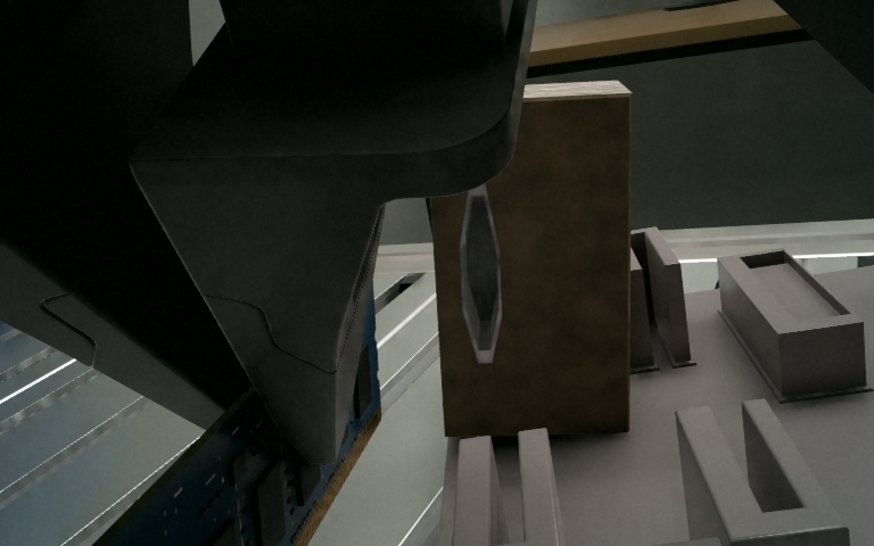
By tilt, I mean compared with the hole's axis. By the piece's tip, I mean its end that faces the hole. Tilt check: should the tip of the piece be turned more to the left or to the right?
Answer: left
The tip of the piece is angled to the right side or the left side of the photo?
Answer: It is angled to the right side.
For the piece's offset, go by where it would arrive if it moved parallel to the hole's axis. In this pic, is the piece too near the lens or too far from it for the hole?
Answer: Too far
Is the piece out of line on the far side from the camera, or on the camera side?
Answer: On the far side from the camera, 12.5 mm.
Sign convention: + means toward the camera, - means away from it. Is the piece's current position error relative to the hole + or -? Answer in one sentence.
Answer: The error is -.
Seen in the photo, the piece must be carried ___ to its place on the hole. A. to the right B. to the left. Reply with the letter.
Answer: A
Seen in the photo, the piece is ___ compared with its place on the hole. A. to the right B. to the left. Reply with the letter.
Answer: B
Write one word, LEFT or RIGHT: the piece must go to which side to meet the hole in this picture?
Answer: RIGHT
